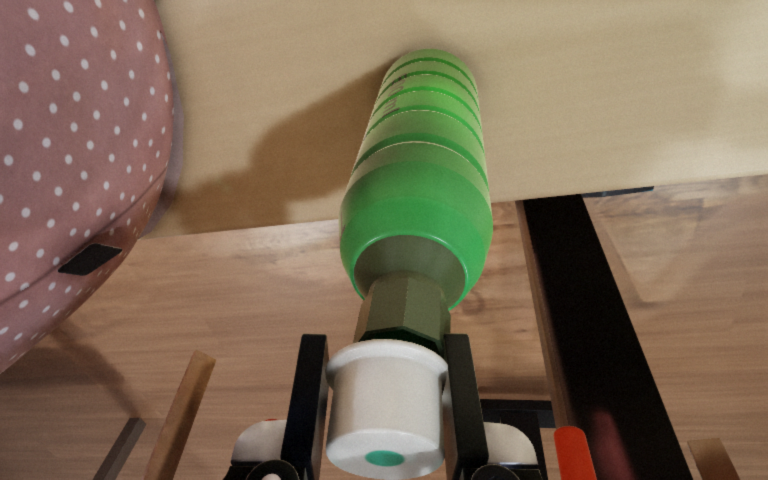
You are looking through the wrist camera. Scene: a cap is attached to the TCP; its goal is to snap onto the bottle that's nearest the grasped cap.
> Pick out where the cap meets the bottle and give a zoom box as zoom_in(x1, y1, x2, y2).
zoom_in(270, 260, 490, 480)
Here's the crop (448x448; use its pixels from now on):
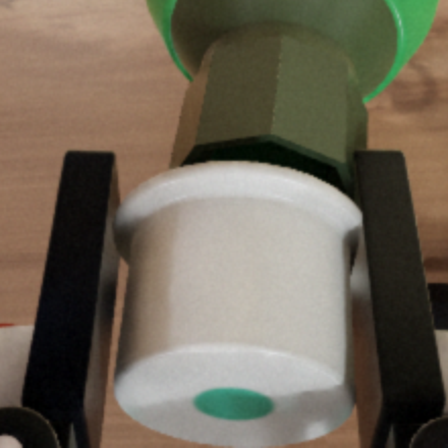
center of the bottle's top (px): (265, 200)
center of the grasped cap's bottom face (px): (241, 232)
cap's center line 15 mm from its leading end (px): (235, 337)
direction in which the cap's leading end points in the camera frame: [0.05, -0.69, 0.72]
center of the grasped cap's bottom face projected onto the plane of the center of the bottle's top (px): (245, 200)
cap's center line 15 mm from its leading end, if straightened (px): (227, 331)
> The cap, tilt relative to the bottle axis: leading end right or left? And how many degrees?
4° left
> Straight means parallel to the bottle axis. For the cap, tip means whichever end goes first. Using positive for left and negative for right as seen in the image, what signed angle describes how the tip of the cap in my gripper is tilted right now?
4°
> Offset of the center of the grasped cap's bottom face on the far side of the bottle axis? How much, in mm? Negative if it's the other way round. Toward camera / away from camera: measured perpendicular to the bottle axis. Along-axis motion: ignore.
0.6
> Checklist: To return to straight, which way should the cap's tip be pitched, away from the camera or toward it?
The tip should be pitched 5° away from the camera.
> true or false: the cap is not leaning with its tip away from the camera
true
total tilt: 6°
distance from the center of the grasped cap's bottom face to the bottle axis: 3.0 mm
